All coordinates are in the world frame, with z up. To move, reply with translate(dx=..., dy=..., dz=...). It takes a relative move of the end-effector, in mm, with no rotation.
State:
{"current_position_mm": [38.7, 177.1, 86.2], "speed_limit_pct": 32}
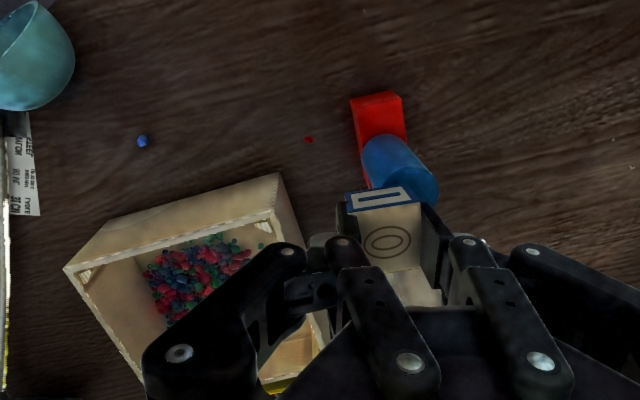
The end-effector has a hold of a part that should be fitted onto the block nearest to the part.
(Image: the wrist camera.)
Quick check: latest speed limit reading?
32%
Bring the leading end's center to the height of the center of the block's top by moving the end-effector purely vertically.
translate(dx=0.0, dy=0.0, dz=-4.4)
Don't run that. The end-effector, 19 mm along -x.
translate(dx=-19.0, dy=0.0, dz=0.0)
